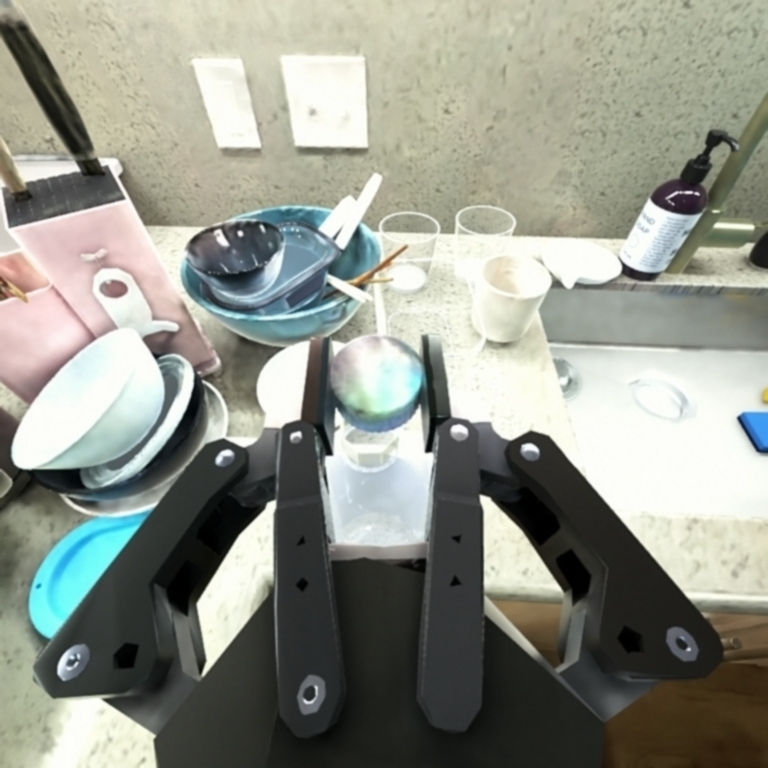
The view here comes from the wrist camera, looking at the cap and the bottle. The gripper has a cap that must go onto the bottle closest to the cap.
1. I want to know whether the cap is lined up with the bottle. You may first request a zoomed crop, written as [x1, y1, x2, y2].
[300, 300, 530, 530]
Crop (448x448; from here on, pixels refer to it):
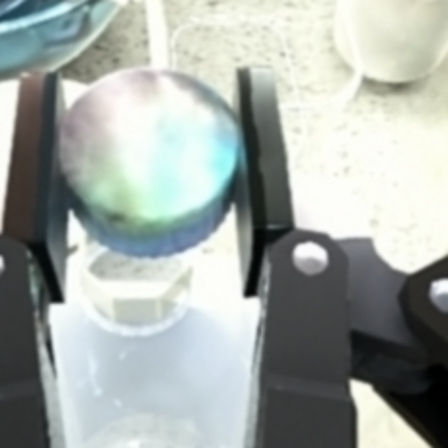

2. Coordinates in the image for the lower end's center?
x=150, y=179

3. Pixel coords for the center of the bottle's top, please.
x=134, y=247

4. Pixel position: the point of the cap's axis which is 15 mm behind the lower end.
x=150, y=139

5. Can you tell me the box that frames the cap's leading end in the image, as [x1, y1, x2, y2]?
[64, 108, 237, 259]

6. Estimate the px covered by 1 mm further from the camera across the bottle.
3.6

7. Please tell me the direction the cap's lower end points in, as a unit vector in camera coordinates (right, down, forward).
[-0.01, 0.50, 0.87]

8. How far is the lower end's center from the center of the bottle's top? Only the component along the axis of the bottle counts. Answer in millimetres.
34.2 mm

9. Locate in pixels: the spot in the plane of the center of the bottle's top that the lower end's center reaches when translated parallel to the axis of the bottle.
x=152, y=269

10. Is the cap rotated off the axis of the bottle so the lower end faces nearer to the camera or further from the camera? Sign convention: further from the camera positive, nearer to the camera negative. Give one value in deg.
8.7

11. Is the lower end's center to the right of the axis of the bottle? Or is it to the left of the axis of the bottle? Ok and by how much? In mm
Right, 4.0 mm

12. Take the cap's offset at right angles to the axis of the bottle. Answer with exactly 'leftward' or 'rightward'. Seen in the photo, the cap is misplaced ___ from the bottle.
rightward

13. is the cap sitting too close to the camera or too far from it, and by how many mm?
too close to the camera, 6.2 mm

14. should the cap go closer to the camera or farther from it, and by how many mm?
farther from the camera, 6.2 mm

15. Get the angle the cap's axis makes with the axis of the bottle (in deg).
8.7°
